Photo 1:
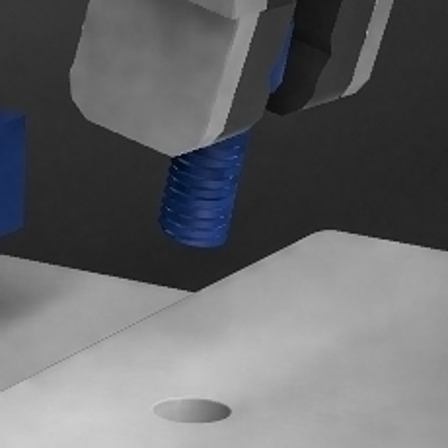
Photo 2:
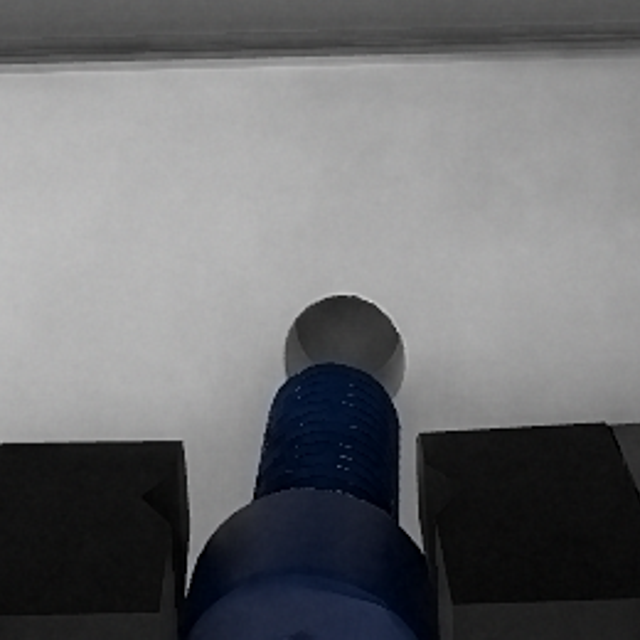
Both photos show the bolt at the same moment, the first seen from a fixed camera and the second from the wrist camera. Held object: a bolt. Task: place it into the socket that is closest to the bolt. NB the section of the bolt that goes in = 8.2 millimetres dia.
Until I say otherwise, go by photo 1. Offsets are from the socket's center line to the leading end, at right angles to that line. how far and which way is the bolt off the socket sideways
0.7 mm left
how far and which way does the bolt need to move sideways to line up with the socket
0.7 mm right
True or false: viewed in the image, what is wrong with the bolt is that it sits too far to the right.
False
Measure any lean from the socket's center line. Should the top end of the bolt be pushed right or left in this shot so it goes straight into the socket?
Left.
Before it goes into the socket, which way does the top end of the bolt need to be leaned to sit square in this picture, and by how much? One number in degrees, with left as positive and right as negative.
9°
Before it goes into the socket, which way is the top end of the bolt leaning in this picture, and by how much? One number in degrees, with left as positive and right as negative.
-9°
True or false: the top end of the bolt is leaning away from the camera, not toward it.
False
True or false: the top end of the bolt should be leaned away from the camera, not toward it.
True
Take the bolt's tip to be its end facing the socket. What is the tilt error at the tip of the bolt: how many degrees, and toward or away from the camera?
7° away from the camera
